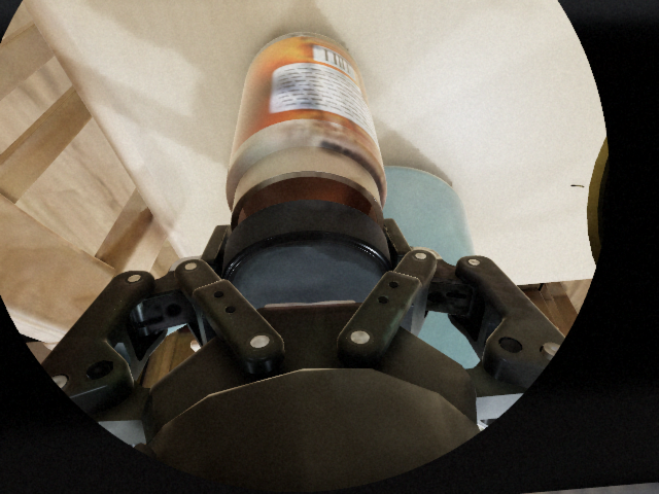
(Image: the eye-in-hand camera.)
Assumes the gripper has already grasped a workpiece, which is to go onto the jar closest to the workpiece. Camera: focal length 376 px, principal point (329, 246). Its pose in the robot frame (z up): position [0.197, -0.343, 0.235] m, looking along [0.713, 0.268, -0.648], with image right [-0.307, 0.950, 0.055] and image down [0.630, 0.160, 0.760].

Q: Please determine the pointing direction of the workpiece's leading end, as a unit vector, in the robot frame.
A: [0.00, -0.02, -1.00]
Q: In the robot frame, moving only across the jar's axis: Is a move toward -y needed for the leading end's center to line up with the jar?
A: Yes
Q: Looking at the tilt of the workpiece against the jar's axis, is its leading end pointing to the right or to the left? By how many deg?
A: 1° left
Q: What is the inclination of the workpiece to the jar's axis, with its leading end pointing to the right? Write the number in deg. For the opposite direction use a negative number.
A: -1
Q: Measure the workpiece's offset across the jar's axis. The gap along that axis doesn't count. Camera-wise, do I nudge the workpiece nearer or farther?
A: nearer
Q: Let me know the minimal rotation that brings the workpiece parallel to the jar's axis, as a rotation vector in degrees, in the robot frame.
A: [1, 0, 0]
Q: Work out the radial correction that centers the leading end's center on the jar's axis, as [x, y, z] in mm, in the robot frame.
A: [-14.6, -3.6, 0.0]
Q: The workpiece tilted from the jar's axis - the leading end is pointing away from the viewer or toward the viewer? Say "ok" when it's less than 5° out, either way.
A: ok
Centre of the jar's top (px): (308, 231)
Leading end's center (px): (307, 258)
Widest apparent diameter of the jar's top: 154 px
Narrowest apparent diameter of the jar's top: 106 px
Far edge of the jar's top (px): (309, 276)
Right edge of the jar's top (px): (384, 230)
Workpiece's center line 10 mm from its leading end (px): (308, 276)
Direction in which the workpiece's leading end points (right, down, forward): [-0.07, -0.76, 0.64]
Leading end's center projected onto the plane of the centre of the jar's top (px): (307, 253)
